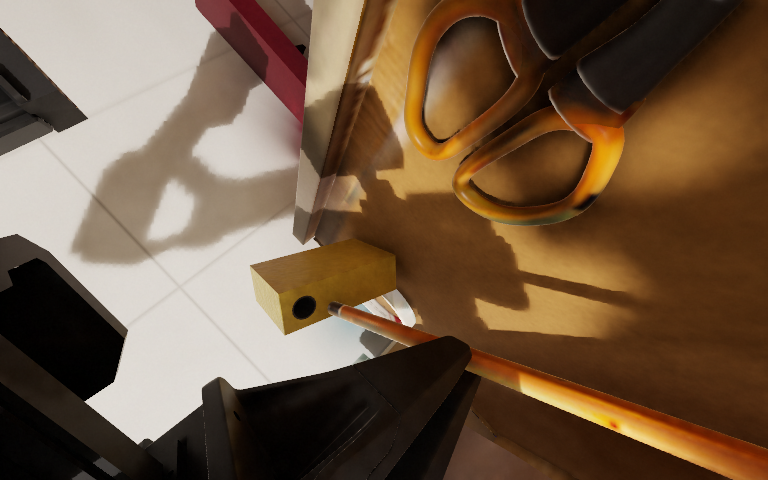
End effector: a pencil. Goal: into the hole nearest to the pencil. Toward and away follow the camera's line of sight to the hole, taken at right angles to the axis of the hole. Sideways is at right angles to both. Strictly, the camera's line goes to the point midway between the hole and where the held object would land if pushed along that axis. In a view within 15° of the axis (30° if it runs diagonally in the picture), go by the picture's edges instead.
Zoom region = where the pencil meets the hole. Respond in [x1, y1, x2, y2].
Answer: [290, 250, 400, 360]
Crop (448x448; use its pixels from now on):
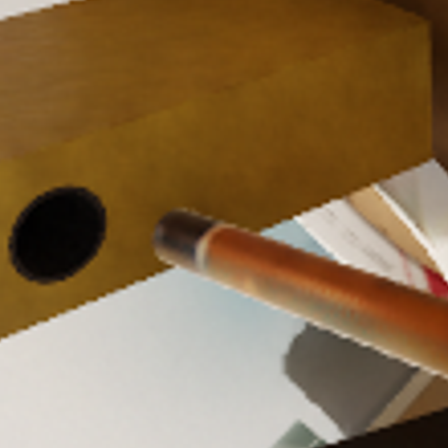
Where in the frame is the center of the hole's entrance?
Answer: (59, 234)
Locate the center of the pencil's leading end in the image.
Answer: (170, 233)
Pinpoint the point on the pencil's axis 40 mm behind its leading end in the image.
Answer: (357, 303)
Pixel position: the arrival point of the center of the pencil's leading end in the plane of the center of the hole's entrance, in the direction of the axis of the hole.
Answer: (120, 193)
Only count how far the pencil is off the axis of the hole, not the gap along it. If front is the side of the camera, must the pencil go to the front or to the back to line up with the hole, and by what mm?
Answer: To the front, 3.3 mm.
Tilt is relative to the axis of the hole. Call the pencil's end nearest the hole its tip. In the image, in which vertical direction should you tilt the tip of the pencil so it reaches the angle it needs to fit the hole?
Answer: Up
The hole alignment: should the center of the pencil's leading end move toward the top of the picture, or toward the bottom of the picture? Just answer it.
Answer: down
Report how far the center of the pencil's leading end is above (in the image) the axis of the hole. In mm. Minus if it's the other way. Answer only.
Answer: +9.9
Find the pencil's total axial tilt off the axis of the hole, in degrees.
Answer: 11°
